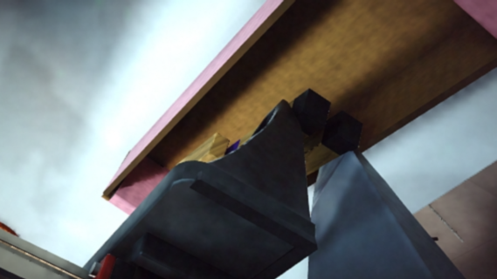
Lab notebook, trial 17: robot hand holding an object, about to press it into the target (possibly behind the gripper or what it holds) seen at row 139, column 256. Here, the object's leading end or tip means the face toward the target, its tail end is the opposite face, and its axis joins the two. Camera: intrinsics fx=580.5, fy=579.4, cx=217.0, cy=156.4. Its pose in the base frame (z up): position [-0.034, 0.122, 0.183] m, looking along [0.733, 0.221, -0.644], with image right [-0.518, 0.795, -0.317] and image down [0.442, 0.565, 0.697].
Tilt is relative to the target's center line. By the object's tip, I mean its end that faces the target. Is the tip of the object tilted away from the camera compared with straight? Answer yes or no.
no
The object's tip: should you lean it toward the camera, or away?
away
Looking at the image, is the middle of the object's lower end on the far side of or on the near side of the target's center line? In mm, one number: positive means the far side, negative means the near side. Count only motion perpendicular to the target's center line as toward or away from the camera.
2
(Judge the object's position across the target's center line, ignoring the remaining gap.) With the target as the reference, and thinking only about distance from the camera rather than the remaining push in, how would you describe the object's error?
Further from the camera than the target
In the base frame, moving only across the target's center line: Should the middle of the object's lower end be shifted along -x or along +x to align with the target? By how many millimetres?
-x, 2 mm
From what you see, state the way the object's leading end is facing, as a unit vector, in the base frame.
[-0.11, -0.10, -0.99]
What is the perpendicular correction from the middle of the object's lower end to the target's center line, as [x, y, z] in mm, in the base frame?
[-2.2, -1.1, 0.0]
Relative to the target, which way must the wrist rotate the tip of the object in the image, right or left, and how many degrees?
Right, 3.3 degrees
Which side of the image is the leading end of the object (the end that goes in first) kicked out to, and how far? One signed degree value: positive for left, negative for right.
3.3°
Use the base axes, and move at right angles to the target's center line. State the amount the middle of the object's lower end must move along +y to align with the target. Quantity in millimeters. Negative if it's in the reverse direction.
-1
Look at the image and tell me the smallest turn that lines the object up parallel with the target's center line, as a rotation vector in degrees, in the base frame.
[6, -7, 0]
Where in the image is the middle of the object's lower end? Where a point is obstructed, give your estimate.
(247, 164)
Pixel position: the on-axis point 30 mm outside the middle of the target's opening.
(231, 202)
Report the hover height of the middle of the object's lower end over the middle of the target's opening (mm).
10 mm
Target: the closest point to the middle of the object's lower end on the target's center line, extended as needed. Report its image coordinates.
(248, 159)
